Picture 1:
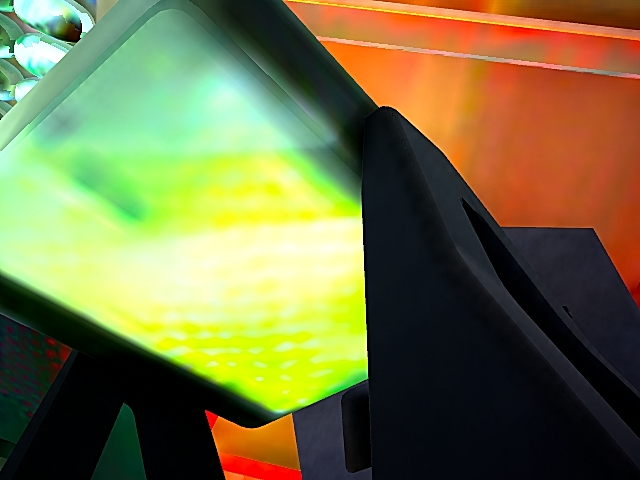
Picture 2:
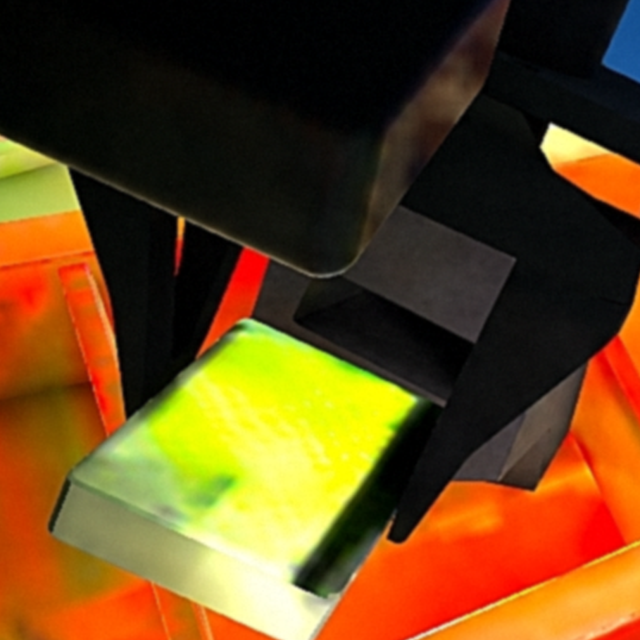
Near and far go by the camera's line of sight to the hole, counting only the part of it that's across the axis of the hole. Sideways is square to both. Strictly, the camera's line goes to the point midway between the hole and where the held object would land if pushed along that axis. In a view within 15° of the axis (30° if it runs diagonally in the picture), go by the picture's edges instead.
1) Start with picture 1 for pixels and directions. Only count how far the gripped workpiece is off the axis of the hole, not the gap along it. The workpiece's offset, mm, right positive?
-4 mm

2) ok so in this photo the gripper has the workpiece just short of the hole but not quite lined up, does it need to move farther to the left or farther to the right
farther to the right

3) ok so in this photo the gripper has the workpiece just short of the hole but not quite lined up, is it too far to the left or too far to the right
too far to the left

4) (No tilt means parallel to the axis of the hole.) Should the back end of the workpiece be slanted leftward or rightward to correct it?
It should be slanted rightward.

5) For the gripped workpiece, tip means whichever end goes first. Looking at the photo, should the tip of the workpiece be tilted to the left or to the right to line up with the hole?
To the left.

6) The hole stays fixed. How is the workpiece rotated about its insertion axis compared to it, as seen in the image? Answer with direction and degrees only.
clockwise 2 degrees

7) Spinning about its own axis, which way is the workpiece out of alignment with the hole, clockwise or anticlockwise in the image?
It's out clockwise.

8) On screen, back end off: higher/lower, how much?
Higher, 9°

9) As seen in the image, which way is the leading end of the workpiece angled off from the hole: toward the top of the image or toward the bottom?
bottom

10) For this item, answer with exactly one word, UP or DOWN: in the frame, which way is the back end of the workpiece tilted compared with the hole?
UP

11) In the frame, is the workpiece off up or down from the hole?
up

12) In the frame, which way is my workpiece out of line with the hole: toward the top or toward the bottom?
top

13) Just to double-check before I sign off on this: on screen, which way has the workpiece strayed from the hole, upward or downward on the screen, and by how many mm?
Upward, 1 mm
